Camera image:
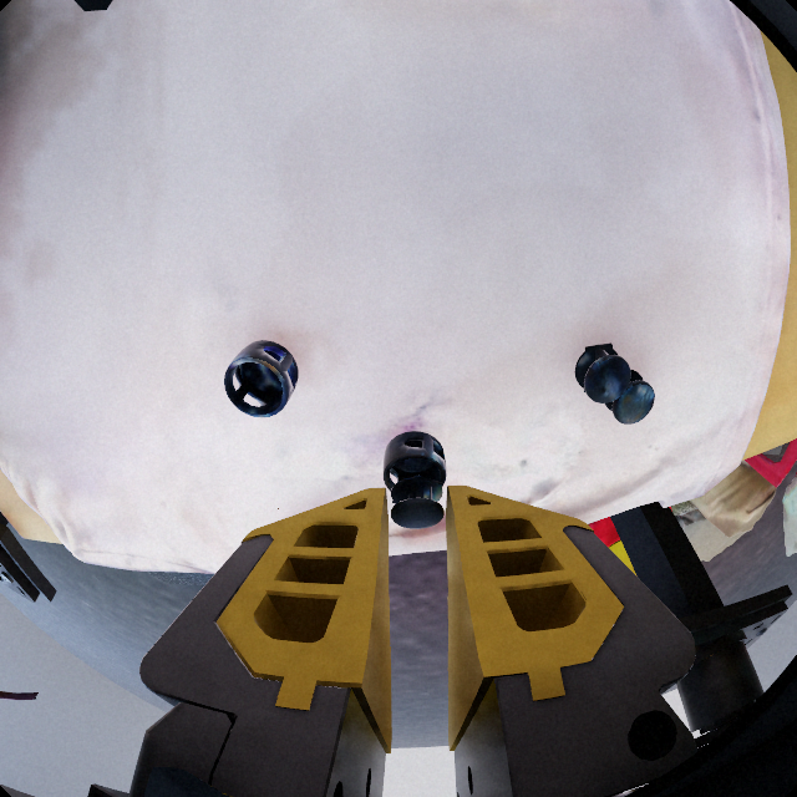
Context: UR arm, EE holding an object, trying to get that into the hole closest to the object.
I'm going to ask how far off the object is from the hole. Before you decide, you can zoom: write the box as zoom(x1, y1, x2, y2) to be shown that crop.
zoom(330, 410, 460, 540)
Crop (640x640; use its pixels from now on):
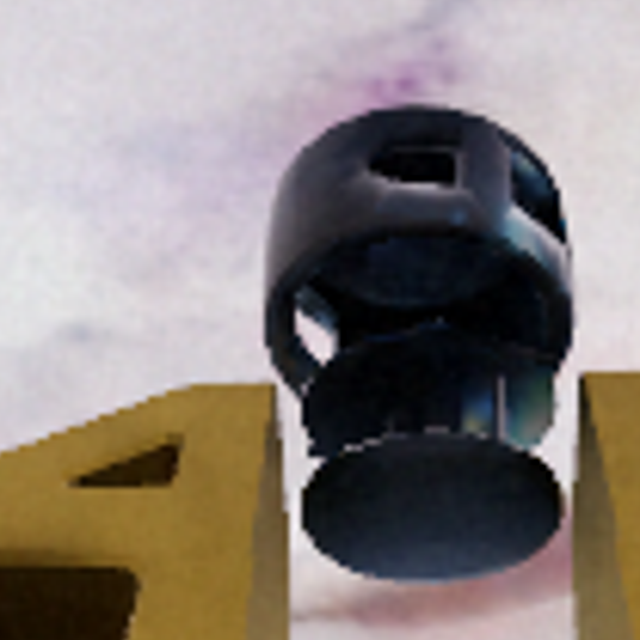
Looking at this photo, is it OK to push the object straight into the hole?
No. Swing the object's tail end 12° to the near side, pivoting on its leading end. Move the object 2.6 mm to the near side. Then guide it straight in.
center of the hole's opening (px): (419, 339)
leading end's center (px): (429, 399)
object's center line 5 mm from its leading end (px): (431, 481)
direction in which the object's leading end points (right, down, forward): [0.01, -0.67, 0.74]
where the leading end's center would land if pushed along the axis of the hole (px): (428, 375)
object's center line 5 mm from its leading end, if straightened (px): (430, 469)
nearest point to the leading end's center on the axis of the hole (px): (419, 364)
